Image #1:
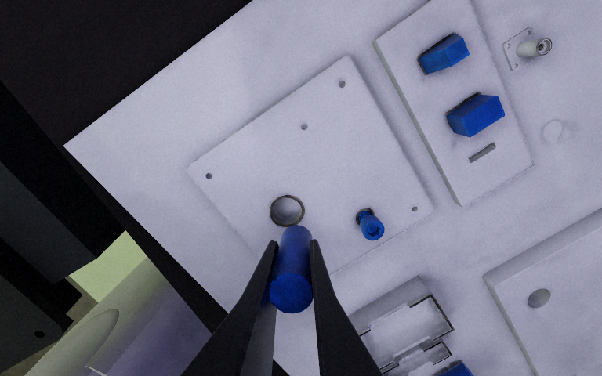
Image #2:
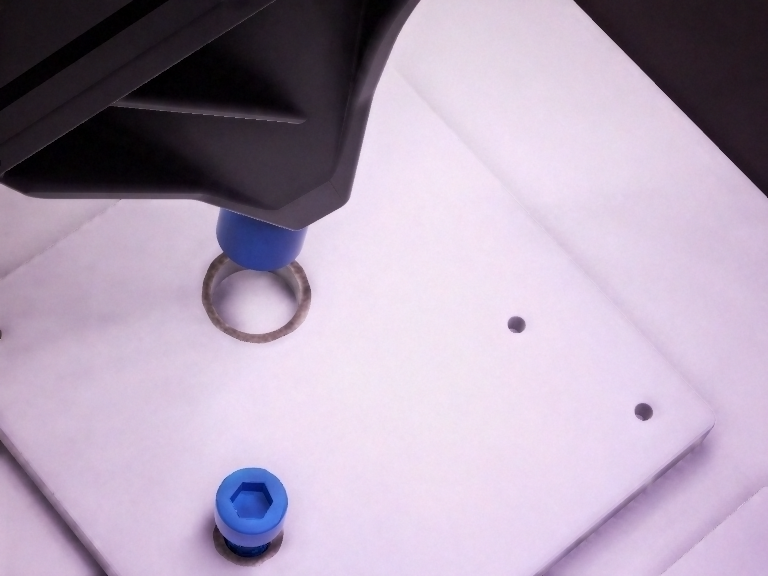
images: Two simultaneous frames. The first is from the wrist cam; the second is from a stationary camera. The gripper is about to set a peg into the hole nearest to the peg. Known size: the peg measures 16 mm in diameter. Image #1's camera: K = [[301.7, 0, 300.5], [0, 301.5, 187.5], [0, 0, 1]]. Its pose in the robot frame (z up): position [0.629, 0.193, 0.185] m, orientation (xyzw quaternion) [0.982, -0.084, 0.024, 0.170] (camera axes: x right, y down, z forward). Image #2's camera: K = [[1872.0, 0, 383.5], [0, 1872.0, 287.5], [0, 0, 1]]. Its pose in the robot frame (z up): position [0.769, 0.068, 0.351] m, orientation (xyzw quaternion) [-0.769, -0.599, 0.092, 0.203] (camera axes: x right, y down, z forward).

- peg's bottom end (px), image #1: (296, 239)
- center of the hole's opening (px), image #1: (287, 211)
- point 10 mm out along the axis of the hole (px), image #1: (287, 218)
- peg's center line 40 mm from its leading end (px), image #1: (292, 281)
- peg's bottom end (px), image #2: (259, 234)
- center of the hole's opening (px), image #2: (255, 292)
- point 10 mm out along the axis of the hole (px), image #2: (258, 271)
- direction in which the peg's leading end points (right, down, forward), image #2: [-0.19, 0.52, 0.83]
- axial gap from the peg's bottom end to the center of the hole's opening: 33.2 mm
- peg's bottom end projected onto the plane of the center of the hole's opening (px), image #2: (252, 310)
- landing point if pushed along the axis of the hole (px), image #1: (293, 212)

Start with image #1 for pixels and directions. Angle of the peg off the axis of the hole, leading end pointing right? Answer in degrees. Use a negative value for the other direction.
+6

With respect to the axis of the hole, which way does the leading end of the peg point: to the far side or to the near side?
far side

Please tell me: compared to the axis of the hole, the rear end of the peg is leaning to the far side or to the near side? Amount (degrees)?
near side, 6°

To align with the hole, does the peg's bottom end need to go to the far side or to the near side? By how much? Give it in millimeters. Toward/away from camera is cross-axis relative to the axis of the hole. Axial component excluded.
near side, 1.3 mm

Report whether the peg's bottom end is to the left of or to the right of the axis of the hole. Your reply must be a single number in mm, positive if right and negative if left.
+3.7

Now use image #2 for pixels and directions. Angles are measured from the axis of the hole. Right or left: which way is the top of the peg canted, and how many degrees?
Right, 5 degrees
